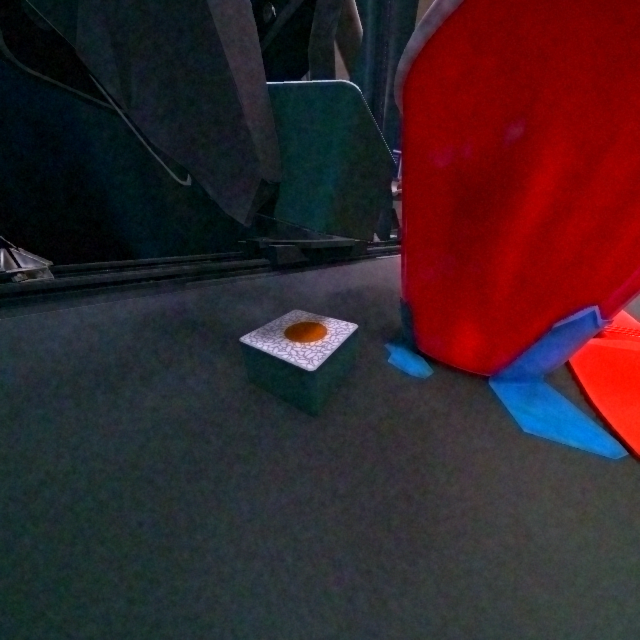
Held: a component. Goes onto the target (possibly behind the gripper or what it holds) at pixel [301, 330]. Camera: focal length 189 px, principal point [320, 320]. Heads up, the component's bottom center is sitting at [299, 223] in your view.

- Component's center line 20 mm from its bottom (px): [315, 137]
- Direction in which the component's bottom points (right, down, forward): [-0.25, 0.85, 0.46]
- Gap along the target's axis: 40.0 mm
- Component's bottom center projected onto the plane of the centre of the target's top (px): [307, 337]

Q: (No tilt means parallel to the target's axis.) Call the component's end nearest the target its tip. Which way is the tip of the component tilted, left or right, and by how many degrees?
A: Left, 15.5 degrees

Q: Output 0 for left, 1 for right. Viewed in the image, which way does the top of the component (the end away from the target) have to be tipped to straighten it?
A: 0

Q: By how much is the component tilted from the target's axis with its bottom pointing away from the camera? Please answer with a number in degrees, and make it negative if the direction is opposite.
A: +4.7

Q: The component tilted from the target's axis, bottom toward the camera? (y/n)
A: No

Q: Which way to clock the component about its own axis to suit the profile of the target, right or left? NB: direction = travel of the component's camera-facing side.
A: Left

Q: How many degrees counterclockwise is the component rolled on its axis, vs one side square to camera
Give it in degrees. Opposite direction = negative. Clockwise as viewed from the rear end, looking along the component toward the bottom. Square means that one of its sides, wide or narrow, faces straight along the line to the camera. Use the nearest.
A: -35.4

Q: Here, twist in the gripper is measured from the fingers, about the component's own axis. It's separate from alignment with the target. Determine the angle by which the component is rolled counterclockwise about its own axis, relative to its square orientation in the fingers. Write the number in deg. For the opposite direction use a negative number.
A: -1.0

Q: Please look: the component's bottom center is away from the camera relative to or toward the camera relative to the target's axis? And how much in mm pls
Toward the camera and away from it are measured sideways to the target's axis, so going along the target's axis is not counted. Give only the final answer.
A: Toward, 5.7 mm
